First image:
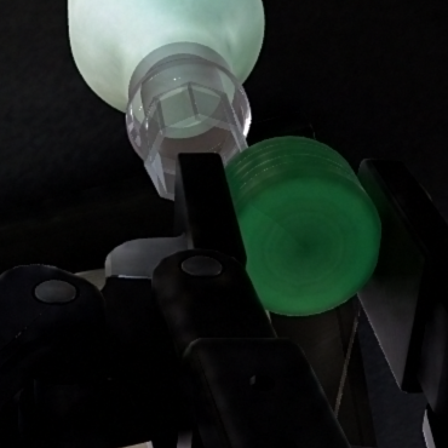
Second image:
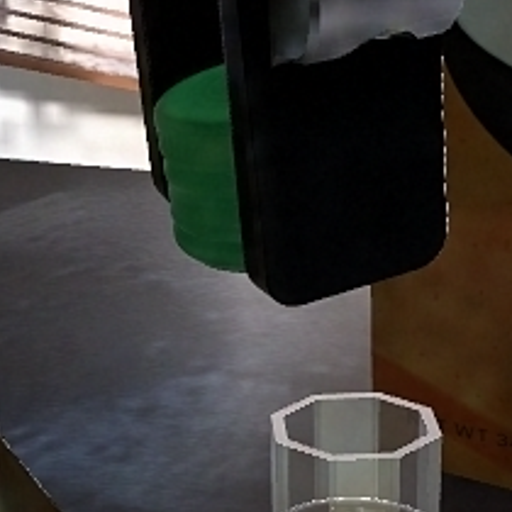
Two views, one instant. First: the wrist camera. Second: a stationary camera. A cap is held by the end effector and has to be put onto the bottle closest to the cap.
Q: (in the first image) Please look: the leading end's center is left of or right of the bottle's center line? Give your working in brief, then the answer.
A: Leading end at (282, 203), bottle at (198, 161)
Gap along the axis ≈ 20.4 mm
Pushed straight on, it lands at (262, 146)
Its miss has a component of 65.7 px right
Scale that way ≈ 5.37 px/mm
Offset = 65.7 / 5.37 = 12.2 mm
Answer: Right
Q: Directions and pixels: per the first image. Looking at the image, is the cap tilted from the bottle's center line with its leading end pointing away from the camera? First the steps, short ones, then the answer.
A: Leading end at (282, 203)
10 mm back along its center line: (293, 227)
If it were straight, that would be at (294, 236)
The difference has a component of 8.6 px towards the camera
At about 5.08 px/mm, that's 8.6 / 5.08 = 1.7 mm
Its rear end leans asin(1.7 / 10) = 10° that way, so its leading end points away from the camera
Answer: Yes
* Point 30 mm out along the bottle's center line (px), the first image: (220, 252)
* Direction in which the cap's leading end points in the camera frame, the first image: [0.00, -0.35, 0.93]
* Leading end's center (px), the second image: (285, 231)
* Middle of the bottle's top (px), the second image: (354, 424)
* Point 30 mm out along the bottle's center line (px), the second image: (356, 171)
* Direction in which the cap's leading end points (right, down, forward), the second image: [0.19, 0.86, 0.48]
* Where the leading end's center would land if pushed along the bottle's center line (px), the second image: (287, 393)
